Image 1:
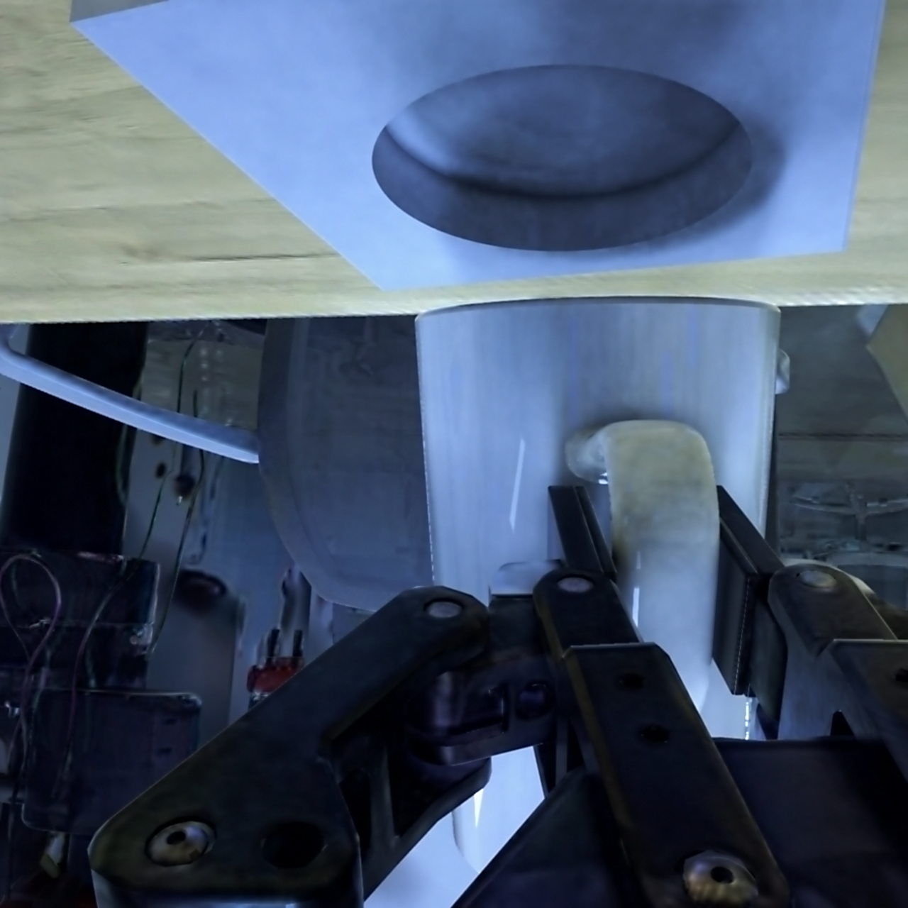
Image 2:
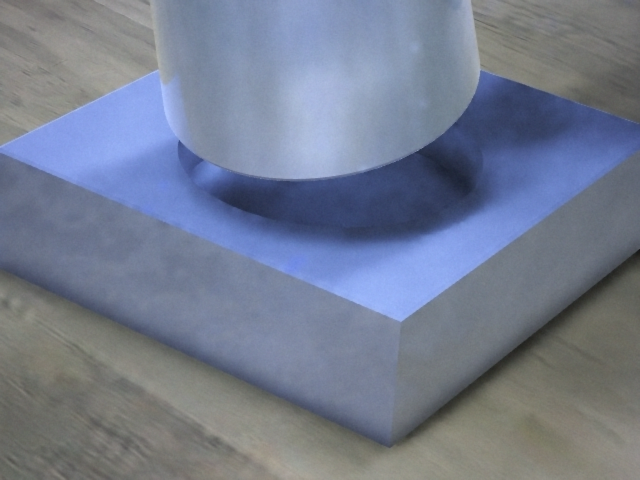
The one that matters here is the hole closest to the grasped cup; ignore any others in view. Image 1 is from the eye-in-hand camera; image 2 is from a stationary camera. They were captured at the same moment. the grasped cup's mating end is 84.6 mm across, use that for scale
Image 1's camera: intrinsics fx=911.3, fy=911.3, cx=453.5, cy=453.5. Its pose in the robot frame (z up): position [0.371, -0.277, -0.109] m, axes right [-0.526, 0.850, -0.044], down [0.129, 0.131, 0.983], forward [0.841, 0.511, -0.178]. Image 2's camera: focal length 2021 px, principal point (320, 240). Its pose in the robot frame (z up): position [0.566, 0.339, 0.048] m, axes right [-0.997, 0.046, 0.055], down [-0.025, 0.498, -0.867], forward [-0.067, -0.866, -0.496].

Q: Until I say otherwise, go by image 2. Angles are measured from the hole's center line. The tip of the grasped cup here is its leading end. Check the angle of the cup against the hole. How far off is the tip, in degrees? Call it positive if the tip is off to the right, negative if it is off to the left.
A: +9°
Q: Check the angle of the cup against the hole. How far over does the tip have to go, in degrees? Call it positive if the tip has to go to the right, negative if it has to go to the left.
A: -9°
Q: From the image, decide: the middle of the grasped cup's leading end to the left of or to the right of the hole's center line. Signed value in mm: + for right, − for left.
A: -3.7
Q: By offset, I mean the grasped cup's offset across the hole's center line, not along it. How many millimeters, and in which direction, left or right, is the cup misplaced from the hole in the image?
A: 3.7 mm, left
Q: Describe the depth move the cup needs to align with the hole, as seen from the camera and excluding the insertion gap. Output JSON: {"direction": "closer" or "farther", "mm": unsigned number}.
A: {"direction": "farther", "mm": 15.4}
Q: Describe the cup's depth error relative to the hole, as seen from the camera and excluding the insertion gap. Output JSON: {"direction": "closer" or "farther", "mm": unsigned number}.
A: {"direction": "closer", "mm": 15.4}
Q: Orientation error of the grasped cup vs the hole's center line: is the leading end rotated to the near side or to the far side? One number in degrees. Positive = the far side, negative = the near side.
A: 11
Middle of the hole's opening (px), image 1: (557, 176)
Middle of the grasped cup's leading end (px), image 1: (592, 313)
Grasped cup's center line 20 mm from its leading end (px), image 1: (592, 398)
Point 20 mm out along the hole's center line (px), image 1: (555, 259)
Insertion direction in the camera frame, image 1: [0.04, -0.98, 0.18]
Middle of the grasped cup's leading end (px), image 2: (321, 83)
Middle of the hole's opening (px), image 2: (330, 151)
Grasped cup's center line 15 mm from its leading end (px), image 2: (314, 36)
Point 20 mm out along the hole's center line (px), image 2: (335, 86)
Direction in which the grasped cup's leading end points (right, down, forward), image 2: [0.12, 0.76, 0.64]
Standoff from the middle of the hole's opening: 28.1 mm
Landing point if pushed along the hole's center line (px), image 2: (315, 176)
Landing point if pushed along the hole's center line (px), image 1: (594, 202)
